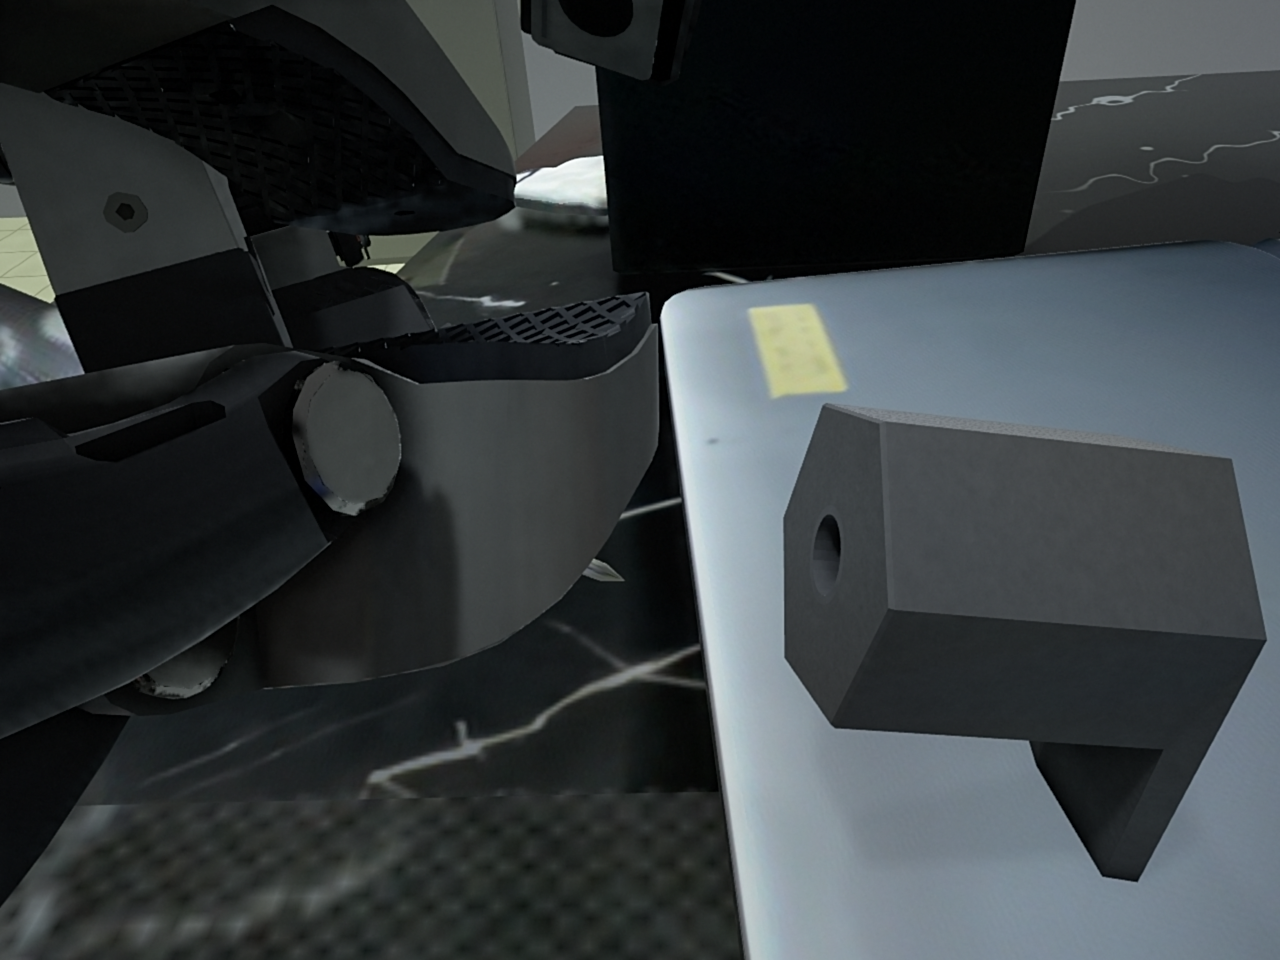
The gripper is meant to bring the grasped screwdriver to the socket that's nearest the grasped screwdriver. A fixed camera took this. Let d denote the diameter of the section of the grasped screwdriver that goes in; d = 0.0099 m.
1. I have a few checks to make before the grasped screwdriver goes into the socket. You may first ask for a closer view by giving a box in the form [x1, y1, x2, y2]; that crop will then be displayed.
[580, 460, 910, 790]
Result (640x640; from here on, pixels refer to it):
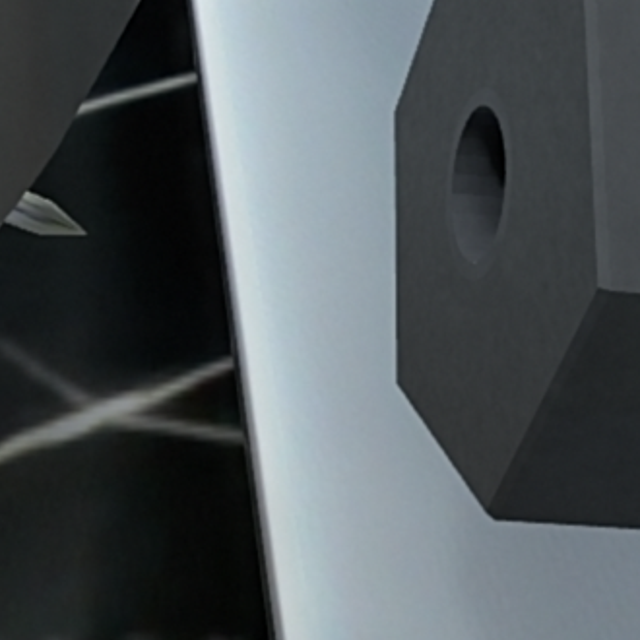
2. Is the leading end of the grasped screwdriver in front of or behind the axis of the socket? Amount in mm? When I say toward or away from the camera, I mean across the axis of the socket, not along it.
Behind, 3.5 mm
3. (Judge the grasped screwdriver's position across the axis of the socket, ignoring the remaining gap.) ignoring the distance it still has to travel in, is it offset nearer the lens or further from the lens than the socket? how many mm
further from the lens, 3.5 mm
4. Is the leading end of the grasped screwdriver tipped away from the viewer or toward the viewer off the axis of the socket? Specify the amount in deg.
Toward, 3 degrees
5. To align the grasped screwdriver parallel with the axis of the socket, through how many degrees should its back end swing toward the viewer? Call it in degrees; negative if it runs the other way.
+3
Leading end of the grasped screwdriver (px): (87, 234)
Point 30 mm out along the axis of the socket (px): (55, 146)
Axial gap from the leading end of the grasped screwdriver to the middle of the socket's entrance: 26.9 mm
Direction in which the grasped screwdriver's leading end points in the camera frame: [0.93, 0.36, 0.03]
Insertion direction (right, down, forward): [0.99, 0.10, 0.12]
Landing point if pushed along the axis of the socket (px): (455, 264)
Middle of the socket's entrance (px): (477, 183)
